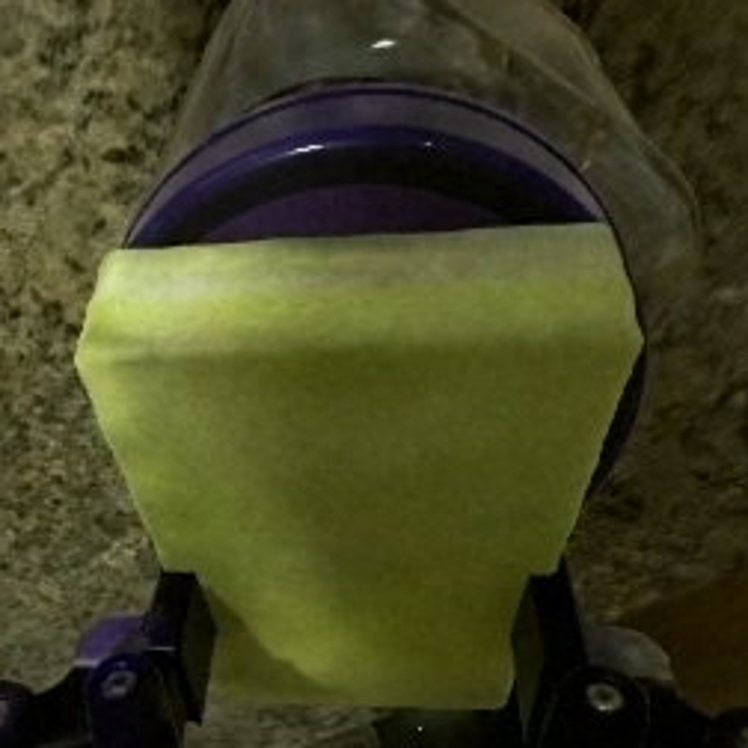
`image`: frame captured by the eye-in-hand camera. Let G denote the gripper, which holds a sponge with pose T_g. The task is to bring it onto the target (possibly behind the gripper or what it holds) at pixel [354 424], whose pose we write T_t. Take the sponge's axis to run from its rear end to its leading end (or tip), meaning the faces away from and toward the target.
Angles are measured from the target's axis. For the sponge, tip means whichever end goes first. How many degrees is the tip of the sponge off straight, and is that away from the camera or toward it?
11°, toward the camera
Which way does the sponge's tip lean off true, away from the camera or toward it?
Toward
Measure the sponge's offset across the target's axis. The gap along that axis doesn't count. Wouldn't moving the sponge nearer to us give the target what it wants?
Yes
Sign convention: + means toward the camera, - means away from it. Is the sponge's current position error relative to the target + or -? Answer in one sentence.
The error is -.
